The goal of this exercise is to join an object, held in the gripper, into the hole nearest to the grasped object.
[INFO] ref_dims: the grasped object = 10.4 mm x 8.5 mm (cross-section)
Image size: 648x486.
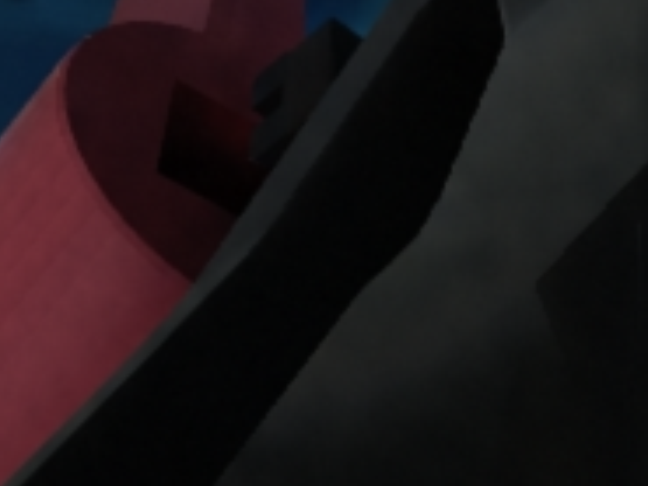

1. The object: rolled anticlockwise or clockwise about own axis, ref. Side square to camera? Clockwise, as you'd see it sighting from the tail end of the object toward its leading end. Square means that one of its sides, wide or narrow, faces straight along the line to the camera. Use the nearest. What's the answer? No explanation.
Anticlockwise

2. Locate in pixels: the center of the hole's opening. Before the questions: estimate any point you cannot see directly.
(246, 167)

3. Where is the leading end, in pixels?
(306, 158)

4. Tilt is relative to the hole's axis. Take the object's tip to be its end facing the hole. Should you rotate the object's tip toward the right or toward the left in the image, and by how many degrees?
Toward the right, 9.2°

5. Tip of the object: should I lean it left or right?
Right.

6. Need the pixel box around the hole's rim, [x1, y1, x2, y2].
[156, 77, 324, 262]

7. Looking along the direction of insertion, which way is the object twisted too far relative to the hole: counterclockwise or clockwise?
counterclockwise

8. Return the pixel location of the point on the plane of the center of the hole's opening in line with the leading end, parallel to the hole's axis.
(262, 210)

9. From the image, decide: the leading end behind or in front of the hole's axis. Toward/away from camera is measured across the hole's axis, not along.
In front

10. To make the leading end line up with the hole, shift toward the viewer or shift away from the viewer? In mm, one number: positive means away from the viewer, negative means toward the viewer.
3

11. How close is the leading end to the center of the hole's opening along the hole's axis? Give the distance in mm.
5 mm

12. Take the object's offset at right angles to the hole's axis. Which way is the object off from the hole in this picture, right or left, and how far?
Right, 3 mm

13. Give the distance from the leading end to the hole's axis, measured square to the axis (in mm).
4
